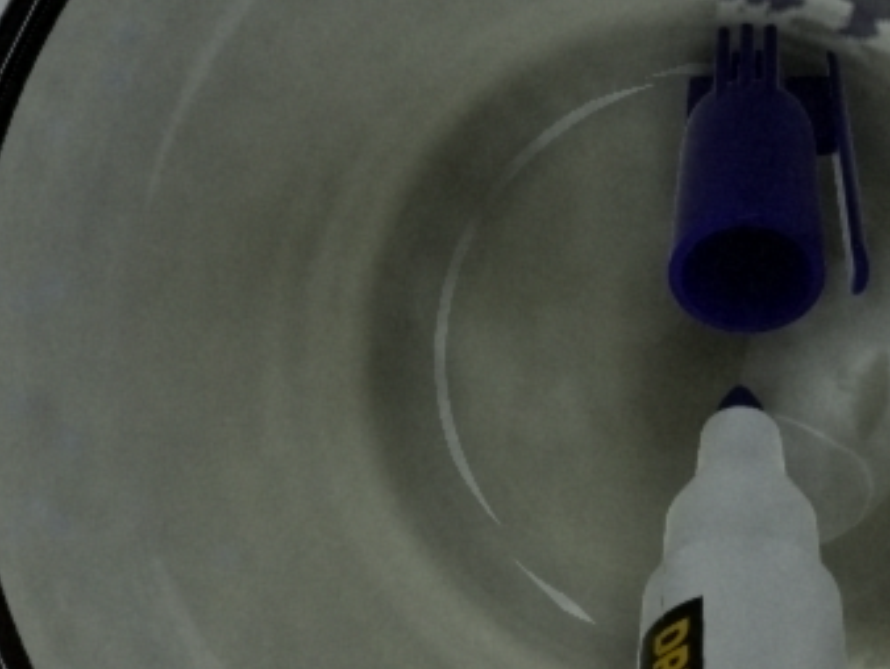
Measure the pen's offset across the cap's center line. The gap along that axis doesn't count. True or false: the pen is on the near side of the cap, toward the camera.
False
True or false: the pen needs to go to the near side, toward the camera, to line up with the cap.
True
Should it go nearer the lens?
Yes
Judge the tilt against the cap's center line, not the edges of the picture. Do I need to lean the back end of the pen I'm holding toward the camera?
No.
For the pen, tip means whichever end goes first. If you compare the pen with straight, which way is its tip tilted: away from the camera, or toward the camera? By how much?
Away from the camera, 11 degrees
